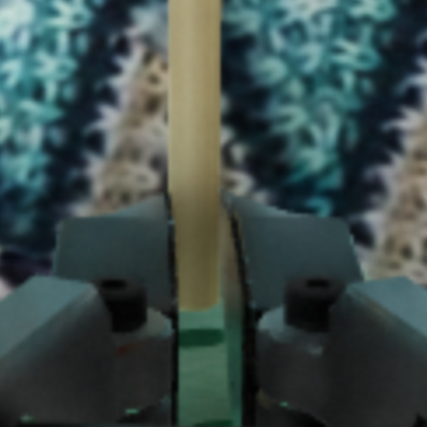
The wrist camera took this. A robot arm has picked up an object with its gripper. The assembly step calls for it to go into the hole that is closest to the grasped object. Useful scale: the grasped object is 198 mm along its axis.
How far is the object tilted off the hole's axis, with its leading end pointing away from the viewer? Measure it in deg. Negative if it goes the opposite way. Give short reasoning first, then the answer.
If it were straight, the object would be seen about 73° from end-on
It's seen about 77° from end-on
Its back end leans 77 - 73 = 4° away from the viewer, so its leading end points toward the viewer
So: -4

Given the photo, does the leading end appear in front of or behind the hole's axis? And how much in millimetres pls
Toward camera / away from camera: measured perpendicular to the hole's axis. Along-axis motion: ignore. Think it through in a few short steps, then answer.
Leading end at (193, 307), hole at (196, 338)
Gap along the axis ≈ 4.7 mm
Pushed straight in, it lands at (196, 346)
Its miss has a component of 8.6 px toward the viewer
Scale that way ≈ 2.67 px/mm
Offset = 8.6 / 2.67 = 3.2 mm
So: in front, 3.2 mm

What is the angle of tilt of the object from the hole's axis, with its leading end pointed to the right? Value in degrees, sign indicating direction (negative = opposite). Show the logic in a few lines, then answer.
Leading end at (193, 307)
30 mm back along its center line: (194, 54)
If it were straight, that would be at (174, 56)
The difference has a component of 20.8 px to the right
At about 8.35 px/mm, that's 20.8 / 8.35 = 2.5 mm
Its back end leans asin(2.5 / 30) = 5° that way, so its leading end points to the left
So: -5

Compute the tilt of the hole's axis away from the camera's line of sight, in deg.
72°
